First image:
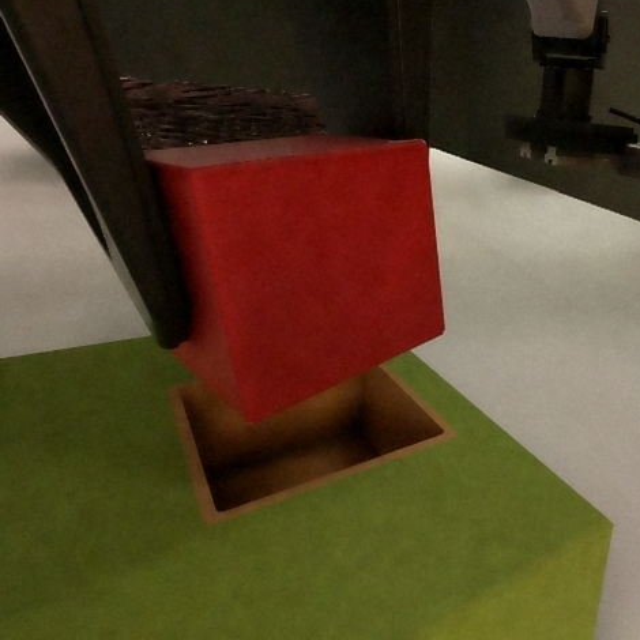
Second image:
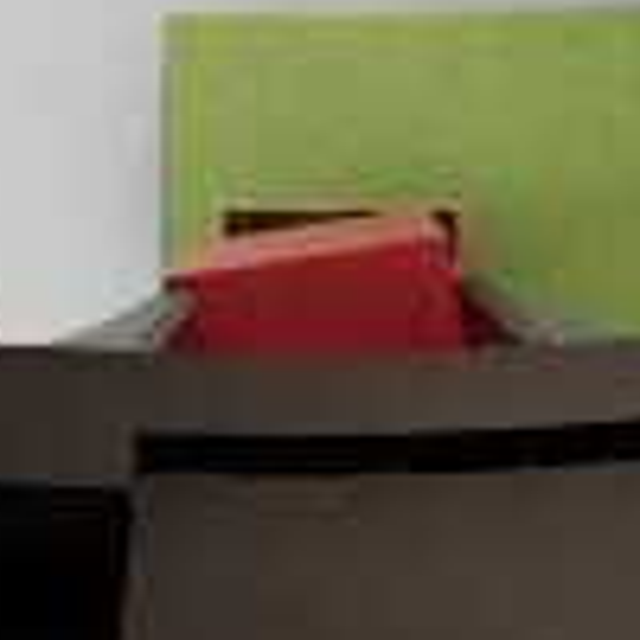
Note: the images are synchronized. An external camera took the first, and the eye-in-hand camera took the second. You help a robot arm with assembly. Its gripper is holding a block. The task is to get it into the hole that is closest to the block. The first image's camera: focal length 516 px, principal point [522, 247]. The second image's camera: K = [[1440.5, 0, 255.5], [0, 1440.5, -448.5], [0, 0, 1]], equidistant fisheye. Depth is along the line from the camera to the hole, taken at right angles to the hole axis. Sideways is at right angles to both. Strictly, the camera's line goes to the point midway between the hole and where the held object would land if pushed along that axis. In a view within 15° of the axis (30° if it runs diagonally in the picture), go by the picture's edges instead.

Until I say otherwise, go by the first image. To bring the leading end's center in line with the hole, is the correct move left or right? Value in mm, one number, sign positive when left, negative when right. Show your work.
Leading end at [307, 342], hole at [309, 410]
Gap along the axis ≈ 11.1 mm
Pushed straight in, it lands at [307, 409]
Its miss has a component of 1.3 px left
Scale that way ≈ 7.14 px/mm
Offset = 1.3 / 7.14 = 0.2 mm
Answer: -0.2

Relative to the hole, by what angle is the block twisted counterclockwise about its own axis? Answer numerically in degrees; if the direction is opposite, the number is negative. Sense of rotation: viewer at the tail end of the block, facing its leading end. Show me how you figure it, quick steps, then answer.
Across its leading end, its midline runs from [201, 384] to [389, 310]
Matched to the hole, that would run from [196, 378] to [396, 314]
So it's rolled about 10° counterclockwise
Answer: 10

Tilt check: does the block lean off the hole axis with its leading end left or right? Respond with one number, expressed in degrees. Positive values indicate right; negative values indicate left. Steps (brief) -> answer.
Leading end at [307, 342]
20 mm back along its center line: [283, 210]
If it were straight, that would be at [308, 209]
The difference has a component of 24.4 px left
At about 7.97 px/mm, that's 24.4 / 7.97 = 3.1 mm
Its tail end leans asin(3.1 / 20) = 9° that way, so its leading end points right
Answer: 9

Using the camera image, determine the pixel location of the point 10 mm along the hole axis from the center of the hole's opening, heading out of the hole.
[309, 350]

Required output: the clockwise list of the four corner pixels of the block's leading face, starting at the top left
[165, 351], [342, 291], [448, 334], [249, 430]

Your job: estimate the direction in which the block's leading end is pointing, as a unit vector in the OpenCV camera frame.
[0.04, 0.96, 0.29]

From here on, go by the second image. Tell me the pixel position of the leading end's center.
[325, 343]

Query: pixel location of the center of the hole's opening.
[337, 329]

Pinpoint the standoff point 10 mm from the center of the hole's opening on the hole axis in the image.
[325, 340]

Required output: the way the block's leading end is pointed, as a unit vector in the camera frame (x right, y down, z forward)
[0.05, 0.34, 0.94]

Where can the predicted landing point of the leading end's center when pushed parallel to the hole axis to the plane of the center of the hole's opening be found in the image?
[338, 331]
